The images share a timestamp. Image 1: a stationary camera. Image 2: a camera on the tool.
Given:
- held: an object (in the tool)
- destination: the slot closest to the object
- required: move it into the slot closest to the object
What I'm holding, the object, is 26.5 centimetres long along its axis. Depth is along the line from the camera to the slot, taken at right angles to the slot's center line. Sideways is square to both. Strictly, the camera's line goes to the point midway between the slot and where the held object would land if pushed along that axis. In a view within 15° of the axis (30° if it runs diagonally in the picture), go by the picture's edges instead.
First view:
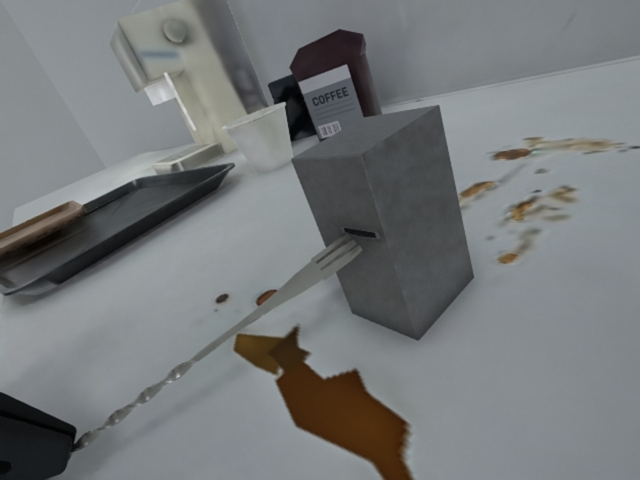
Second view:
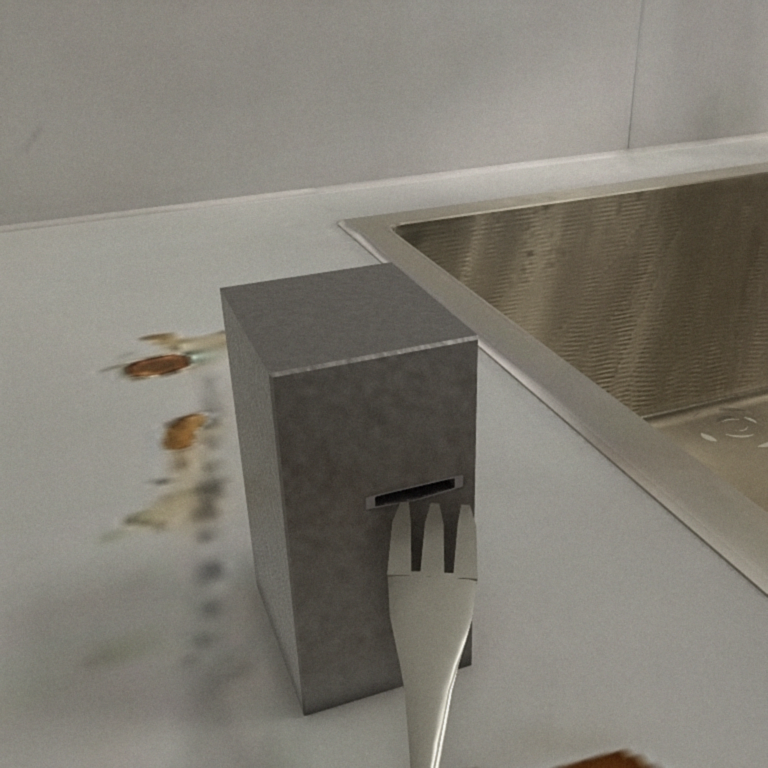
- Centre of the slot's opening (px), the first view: [359, 233]
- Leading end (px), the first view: [354, 241]
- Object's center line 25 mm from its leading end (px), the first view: [298, 282]
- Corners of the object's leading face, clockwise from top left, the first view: [347, 233], [361, 247], [363, 250], [349, 236]
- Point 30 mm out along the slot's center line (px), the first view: [301, 279]
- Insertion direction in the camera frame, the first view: [0.70, -0.52, 0.48]
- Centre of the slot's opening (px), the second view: [415, 493]
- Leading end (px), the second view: [434, 505]
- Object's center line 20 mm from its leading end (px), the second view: [431, 592]
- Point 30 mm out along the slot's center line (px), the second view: [484, 589]
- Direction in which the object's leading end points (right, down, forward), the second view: [0.07, -0.63, 0.77]
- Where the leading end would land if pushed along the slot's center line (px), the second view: [424, 492]
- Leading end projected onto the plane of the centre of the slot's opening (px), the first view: [363, 234]
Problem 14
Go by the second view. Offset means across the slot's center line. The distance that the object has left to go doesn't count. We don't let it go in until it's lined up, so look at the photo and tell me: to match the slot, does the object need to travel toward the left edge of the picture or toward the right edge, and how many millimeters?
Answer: Toward the left edge, 1.6 mm
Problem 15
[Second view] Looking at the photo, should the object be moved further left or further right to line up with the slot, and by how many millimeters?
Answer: Further left, 1.6 mm
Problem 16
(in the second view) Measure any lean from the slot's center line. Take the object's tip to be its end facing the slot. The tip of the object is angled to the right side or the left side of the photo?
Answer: It is angled to the right side.
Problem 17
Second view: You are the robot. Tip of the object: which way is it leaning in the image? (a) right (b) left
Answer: a
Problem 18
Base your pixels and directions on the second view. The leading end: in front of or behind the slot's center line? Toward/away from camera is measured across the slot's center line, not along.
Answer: Behind
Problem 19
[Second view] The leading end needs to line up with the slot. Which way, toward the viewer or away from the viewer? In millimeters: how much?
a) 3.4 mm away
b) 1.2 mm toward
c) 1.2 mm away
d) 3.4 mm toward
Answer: b
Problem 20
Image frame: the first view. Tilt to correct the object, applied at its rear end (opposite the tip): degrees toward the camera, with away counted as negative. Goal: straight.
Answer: 27°
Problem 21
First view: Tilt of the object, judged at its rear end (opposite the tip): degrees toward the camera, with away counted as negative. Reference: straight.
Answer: -27°
